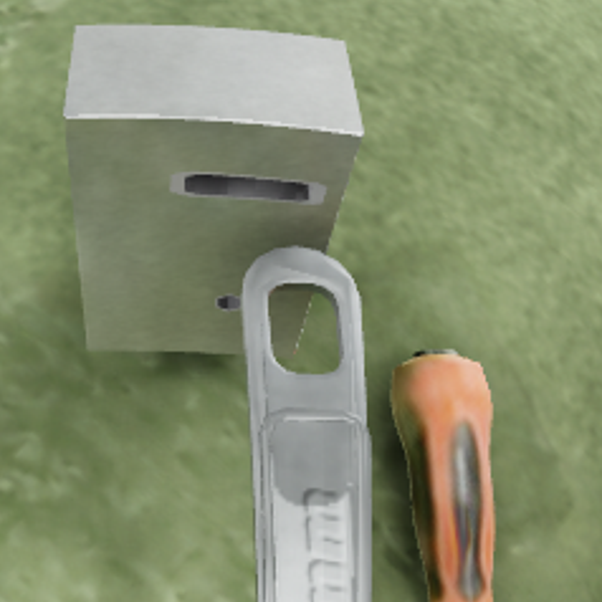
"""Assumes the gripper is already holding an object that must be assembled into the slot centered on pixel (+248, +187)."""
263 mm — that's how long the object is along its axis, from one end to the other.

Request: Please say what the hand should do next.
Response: Tilt the object's back end 11 deg toward the viewer, pivoting on its leading end. Shift the object 8.8 mm to the left and 13.4 mm toward the viewer. Then push it straight in.
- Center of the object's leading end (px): (296, 250)
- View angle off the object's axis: 59 deg
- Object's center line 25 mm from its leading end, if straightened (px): (303, 340)
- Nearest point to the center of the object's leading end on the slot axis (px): (249, 209)
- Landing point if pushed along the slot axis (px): (294, 227)
